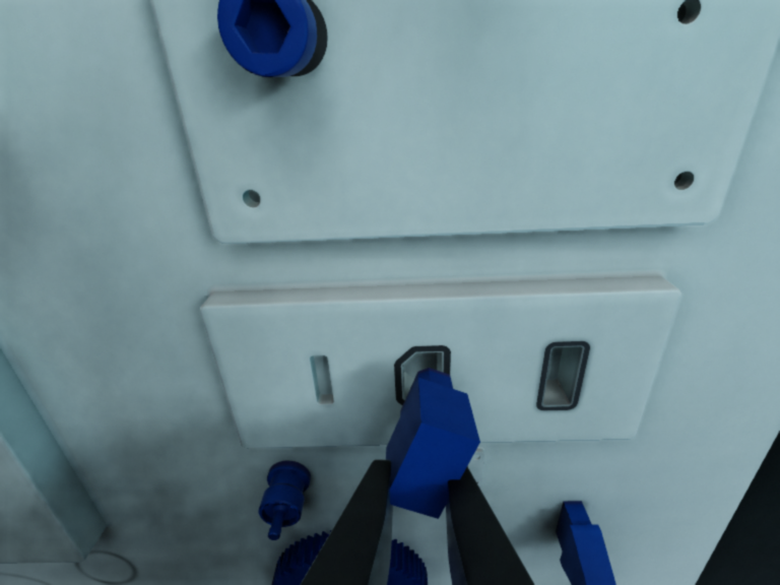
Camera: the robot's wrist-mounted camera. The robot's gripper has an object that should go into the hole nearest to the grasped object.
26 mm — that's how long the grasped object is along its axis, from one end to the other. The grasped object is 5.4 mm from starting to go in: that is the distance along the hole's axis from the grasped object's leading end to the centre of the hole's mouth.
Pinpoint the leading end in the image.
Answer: (423, 396)

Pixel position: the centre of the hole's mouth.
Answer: (422, 381)

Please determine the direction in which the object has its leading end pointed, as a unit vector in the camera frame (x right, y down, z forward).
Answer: [0.02, -0.34, 0.94]

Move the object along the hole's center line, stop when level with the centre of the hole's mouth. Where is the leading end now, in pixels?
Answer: (422, 382)

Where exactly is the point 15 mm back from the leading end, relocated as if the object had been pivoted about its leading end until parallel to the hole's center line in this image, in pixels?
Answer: (427, 442)

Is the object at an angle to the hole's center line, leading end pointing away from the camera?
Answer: Yes

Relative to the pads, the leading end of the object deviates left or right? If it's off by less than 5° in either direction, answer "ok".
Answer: ok

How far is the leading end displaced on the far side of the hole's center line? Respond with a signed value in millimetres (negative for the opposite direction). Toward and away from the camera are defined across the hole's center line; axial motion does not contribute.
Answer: 0
